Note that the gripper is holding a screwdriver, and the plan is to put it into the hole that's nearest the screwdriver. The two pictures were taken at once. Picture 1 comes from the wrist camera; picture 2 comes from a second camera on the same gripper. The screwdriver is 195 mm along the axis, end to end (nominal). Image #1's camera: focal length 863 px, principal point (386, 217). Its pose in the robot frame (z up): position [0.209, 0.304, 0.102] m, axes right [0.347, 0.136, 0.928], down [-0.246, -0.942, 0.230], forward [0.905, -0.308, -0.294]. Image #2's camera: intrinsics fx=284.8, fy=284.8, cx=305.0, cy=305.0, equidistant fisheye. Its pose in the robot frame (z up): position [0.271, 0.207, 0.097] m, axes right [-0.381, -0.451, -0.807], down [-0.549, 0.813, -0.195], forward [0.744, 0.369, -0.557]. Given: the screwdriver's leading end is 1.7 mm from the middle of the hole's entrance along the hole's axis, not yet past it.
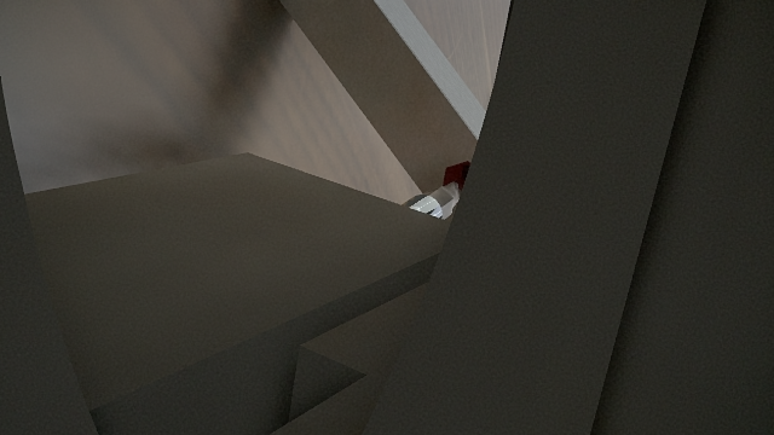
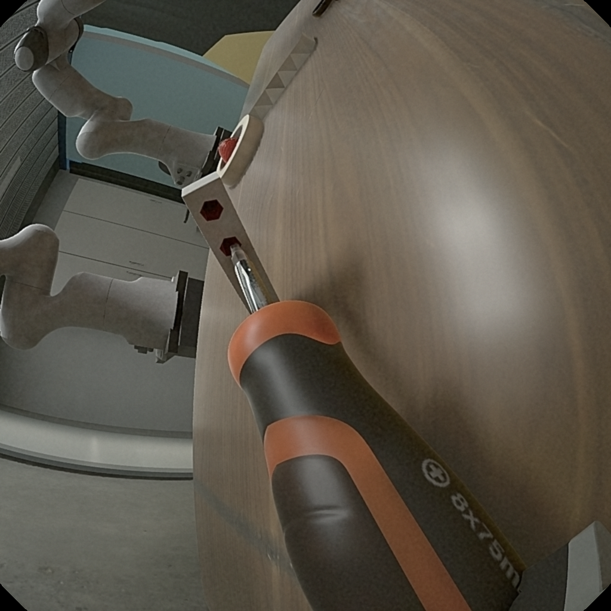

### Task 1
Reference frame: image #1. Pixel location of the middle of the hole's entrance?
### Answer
(463, 183)

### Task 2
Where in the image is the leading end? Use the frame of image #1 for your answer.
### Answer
(456, 189)

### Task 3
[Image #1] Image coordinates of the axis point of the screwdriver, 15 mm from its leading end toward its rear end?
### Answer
(437, 203)

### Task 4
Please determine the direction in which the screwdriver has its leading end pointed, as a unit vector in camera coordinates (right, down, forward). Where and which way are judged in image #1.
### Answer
[0.36, -0.24, 0.90]

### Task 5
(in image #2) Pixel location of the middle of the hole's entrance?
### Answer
(230, 246)

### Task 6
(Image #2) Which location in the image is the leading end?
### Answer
(234, 245)

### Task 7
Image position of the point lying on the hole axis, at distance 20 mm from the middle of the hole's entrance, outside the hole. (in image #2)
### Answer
(237, 263)

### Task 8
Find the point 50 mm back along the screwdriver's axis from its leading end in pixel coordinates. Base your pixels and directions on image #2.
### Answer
(259, 300)

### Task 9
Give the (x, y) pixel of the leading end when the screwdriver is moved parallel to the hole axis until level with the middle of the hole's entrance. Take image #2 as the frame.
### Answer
(233, 244)

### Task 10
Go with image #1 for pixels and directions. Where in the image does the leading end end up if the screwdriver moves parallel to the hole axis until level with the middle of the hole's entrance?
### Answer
(458, 188)

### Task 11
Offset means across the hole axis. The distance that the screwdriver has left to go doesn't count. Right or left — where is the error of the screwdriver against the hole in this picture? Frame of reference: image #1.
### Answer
Left

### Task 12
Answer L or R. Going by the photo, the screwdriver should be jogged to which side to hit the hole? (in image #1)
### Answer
R

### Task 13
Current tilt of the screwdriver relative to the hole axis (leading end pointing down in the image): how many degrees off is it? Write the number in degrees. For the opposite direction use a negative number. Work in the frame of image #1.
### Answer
0.5

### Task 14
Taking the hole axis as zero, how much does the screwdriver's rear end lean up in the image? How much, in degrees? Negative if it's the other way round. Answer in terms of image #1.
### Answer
0.5

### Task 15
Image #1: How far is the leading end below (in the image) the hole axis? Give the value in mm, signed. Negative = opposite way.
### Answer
1.2

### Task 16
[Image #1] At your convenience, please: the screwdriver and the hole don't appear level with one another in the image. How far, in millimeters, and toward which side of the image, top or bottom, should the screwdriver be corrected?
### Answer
Toward the top, 1.2 mm
